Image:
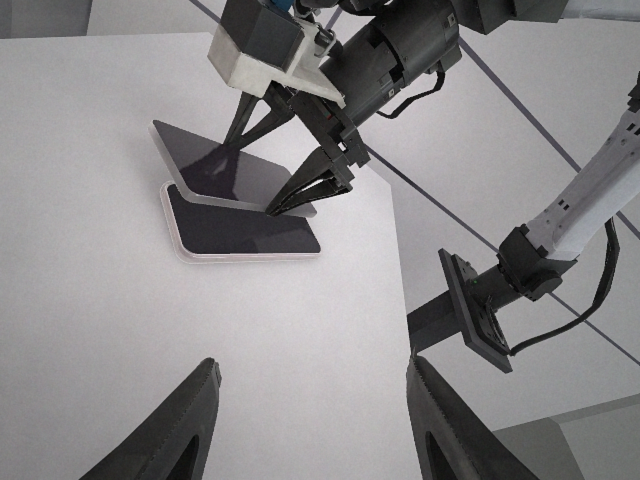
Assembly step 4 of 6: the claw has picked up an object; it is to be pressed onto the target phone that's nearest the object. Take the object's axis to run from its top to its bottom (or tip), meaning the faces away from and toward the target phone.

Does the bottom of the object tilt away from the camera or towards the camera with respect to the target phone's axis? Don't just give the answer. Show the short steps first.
If it were straight, the object would be seen about 57° from end-on
It's seen about 65° from end-on
Its top leans 65 - 57 = 8° away from the camera, so its bottom points towards the camera
Answer: towards
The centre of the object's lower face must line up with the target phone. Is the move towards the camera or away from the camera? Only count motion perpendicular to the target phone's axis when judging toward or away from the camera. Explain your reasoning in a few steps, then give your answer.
Bottom at [247, 182], target phone at [255, 222]
Gap along the axis ≈ 17.7 mm
Pushed straight on, it lands at [239, 195]
Its miss has a component of 12.7 px away from the camera
Scale that way ≈ 0.63 px/mm
Offset = 12.7 / 0.63 = 20.2 mm
Answer: towards
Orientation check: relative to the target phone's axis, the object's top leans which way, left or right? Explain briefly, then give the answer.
Bottom at [247, 182]
10 mm back along its center line: [254, 175]
If it were straight, that would be at [253, 175]
The difference has a component of 1.1 px right
At about 1.14 px/mm, that's 1.1 / 1.14 = 1.0 mm
Its top leans asin(1.0 / 10) = 6° that way, so its bottom points left
Answer: right
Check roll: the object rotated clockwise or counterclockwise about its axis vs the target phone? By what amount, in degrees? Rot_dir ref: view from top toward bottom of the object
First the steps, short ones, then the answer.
Across its bottom, its midline runs from [230, 154] to [266, 213]
Matched to the target phone, that would run from [234, 156] to [262, 212]
So it's rolled about 9° counterclockwise
Answer: 9° counterclockwise
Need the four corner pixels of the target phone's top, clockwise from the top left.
[163, 181], [298, 202], [324, 253], [184, 255]
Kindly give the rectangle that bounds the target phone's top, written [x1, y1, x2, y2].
[163, 181, 324, 255]
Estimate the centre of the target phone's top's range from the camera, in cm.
28.3 cm
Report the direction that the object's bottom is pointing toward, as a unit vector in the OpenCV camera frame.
[-0.69, 0.61, 0.39]
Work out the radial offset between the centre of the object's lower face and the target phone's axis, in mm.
33.4
